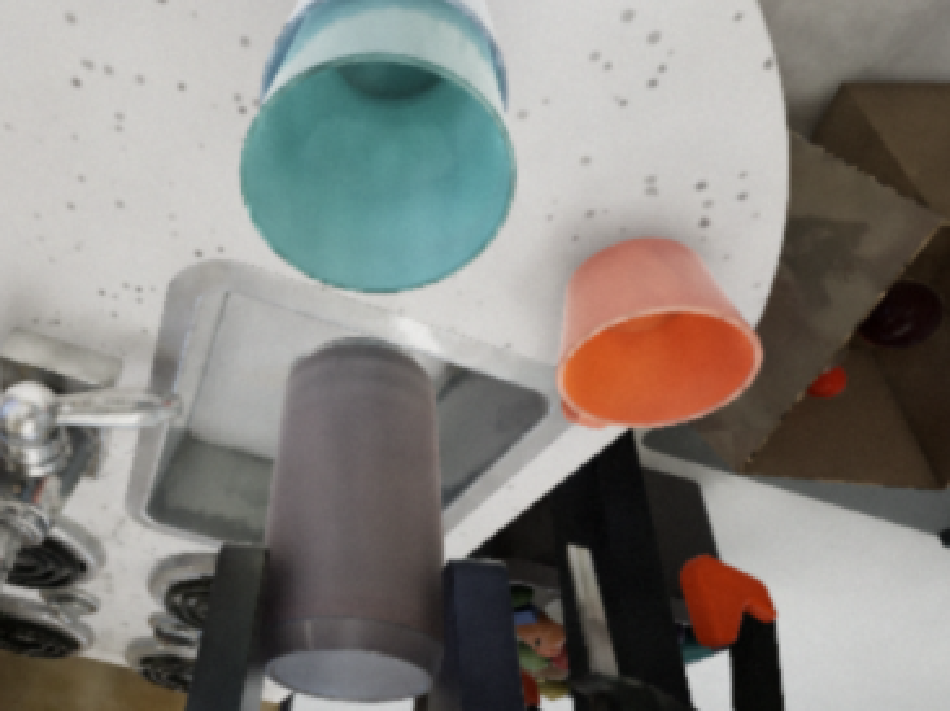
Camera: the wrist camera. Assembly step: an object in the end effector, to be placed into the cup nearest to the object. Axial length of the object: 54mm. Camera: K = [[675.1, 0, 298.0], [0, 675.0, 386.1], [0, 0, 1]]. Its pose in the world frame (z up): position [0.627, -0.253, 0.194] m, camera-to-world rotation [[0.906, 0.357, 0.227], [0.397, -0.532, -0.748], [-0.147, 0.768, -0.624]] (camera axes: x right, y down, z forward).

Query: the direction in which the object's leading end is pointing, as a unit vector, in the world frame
[-0.06, -0.03, -1.00]
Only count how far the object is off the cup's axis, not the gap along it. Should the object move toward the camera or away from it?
toward
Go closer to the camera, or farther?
Closer.
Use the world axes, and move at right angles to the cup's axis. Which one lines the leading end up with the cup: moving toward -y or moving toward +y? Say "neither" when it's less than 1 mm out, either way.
+y
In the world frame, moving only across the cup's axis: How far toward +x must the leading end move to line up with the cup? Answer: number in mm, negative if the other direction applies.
-12.1
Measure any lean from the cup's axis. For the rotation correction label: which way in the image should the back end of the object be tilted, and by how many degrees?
Left, 4°
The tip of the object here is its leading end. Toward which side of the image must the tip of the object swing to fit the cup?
Right
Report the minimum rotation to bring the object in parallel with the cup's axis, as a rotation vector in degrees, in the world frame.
[2, -3, 0]
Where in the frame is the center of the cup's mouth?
(373, 190)
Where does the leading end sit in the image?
(359, 380)
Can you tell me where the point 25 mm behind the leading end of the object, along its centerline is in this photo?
(354, 496)
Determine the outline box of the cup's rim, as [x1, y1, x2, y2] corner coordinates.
[246, 63, 509, 286]
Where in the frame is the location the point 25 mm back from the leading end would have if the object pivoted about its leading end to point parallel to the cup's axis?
(345, 495)
